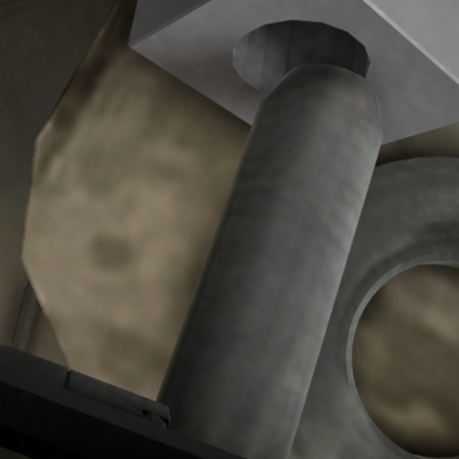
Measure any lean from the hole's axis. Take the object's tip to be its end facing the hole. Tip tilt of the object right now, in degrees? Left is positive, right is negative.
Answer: -10°

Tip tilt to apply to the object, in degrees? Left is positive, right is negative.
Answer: +10°

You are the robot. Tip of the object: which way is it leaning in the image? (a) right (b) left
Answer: a

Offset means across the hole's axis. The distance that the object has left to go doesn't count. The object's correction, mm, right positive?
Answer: -6 mm

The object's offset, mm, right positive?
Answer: 6 mm

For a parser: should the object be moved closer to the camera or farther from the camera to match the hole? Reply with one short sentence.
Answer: It should be moved closer to the camera.

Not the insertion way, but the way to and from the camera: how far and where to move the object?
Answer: 1 mm closer to the camera

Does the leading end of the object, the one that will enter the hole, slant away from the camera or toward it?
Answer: toward
